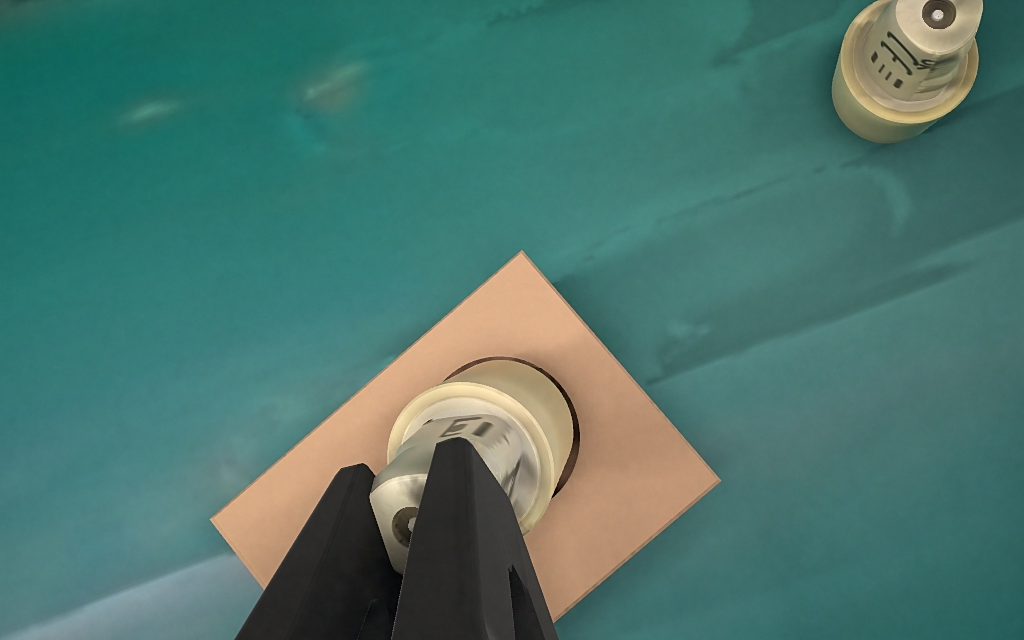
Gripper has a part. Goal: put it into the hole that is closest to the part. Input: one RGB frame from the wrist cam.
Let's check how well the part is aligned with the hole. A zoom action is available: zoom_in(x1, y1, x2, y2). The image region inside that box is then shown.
zoom_in(300, 290, 650, 640)
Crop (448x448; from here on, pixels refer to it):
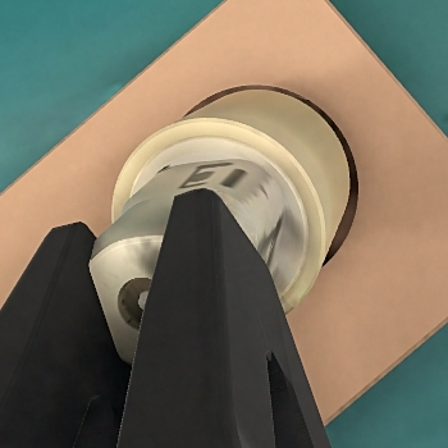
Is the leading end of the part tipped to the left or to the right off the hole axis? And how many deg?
right, 7°
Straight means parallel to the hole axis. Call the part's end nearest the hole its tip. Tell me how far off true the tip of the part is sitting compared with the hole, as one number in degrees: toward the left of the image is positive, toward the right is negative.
-7°
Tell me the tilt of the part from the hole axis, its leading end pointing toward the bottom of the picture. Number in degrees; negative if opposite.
-16
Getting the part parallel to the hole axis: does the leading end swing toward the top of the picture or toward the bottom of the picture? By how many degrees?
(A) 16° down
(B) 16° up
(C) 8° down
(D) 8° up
A
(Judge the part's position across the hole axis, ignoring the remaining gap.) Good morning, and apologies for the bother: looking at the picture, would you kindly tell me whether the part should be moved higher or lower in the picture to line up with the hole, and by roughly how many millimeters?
Lower, by 1.4 mm
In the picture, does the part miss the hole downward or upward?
It misses upward in the picture.
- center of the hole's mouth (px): (256,186)
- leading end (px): (264,174)
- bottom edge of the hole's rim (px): (256,290)
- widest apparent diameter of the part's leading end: 179 px
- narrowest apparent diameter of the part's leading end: 162 px
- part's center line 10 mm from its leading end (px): (240,200)
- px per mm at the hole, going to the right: 8.5
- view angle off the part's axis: 22°
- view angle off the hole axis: 8°
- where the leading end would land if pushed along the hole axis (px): (270,174)
